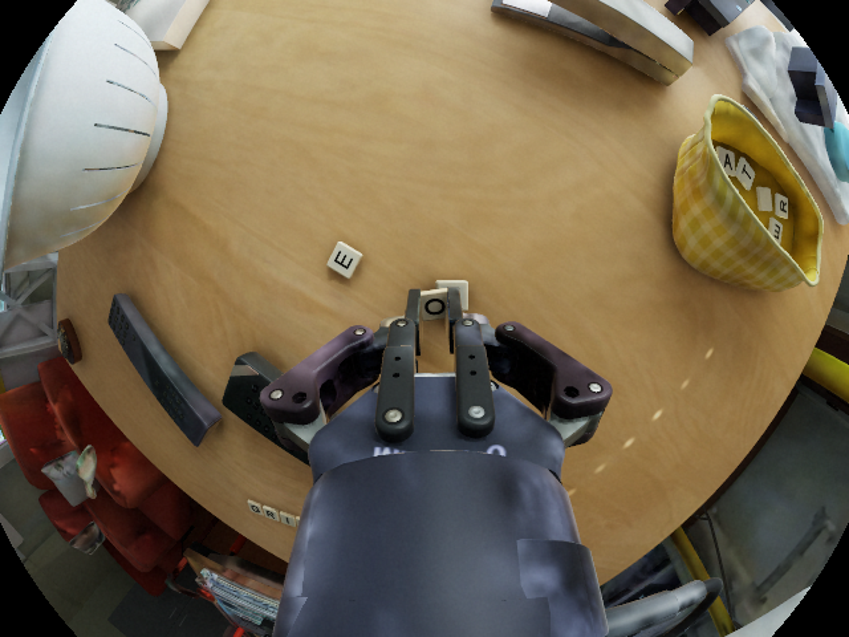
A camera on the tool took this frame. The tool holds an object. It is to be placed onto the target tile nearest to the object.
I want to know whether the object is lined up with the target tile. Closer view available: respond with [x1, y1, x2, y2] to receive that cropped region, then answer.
[370, 240, 510, 380]
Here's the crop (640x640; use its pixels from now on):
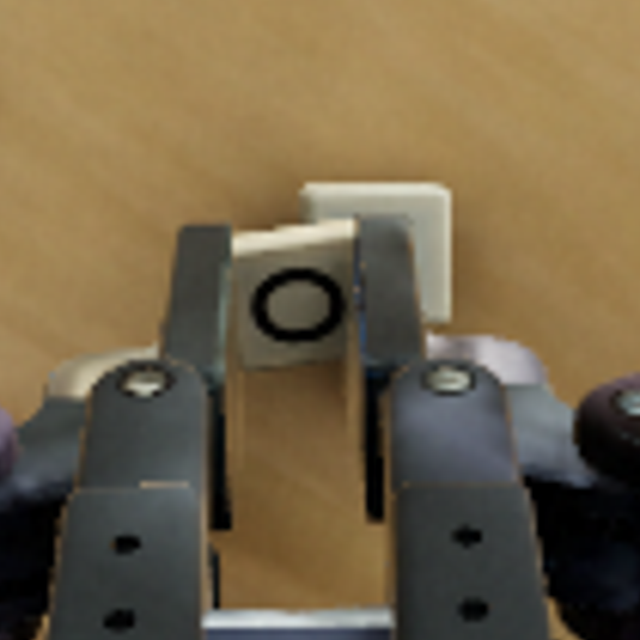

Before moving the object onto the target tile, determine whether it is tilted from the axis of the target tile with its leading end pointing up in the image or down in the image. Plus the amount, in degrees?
Can't tell exactly from this view: probably between 53° up and 6° up. A closer look or another angle would help.

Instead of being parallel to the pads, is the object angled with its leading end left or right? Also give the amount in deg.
Can't tell exactly from this view: probably between 23° left and 21° right. A closer look or another angle would help.

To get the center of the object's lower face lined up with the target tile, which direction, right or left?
right

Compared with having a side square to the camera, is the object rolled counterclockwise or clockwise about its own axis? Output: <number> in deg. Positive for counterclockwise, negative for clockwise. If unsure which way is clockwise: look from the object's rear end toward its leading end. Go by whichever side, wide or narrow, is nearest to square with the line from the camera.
+8

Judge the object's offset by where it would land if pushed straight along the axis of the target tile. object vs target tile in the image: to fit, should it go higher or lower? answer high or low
high

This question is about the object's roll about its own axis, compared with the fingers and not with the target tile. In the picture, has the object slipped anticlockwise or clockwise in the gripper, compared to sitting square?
anticlockwise

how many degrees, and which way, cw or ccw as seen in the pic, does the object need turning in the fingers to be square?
8° cw

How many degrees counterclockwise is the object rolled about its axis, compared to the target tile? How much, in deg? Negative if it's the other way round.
+7

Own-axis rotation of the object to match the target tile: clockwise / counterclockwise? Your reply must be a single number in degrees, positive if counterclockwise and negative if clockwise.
-7
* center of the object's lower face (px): [297, 290]
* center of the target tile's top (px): [379, 259]
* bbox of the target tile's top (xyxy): [307, 188, 450, 328]
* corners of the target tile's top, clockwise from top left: [307, 189], [450, 188], [450, 328], [309, 328]
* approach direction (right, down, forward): [0.11, -0.26, 0.96]
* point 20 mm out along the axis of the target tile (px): [375, 292]

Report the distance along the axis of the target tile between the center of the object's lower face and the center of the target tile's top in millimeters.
Unclear from nearly end-on: roughly 0 to 15 mm. A side view would help.
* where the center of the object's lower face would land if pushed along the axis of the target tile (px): [302, 277]
